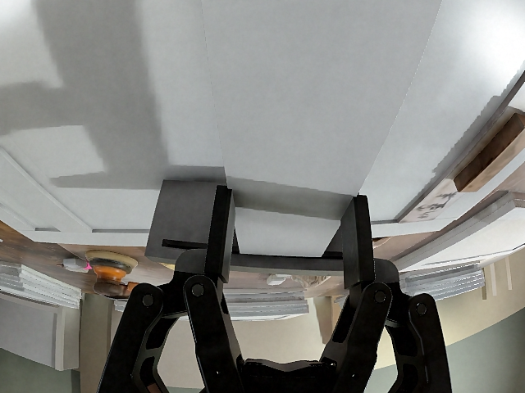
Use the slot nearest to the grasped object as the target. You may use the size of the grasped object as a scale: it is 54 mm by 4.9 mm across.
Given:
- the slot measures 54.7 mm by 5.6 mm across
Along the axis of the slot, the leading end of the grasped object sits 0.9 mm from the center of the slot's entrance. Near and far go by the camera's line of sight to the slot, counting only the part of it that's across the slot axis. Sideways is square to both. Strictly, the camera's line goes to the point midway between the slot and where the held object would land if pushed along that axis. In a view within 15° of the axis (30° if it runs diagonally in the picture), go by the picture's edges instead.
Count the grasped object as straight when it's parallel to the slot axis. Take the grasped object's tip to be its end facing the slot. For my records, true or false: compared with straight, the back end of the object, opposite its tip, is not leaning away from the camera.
False
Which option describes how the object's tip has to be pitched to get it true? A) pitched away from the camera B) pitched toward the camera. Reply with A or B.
A
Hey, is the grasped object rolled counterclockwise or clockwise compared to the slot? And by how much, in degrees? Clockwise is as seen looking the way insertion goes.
0°
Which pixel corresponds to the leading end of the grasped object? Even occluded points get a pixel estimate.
(280, 252)
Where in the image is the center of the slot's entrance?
(312, 254)
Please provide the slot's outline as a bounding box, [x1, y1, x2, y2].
[271, 248, 351, 259]
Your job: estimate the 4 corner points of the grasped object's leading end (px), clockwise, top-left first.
(240, 246), (320, 250), (320, 257), (240, 253)
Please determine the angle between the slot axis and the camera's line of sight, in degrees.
20
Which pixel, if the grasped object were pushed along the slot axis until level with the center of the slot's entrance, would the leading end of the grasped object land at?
(280, 252)
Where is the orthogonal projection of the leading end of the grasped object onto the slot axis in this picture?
(312, 254)
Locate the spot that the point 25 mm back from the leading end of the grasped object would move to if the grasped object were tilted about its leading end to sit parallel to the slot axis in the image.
(284, 239)
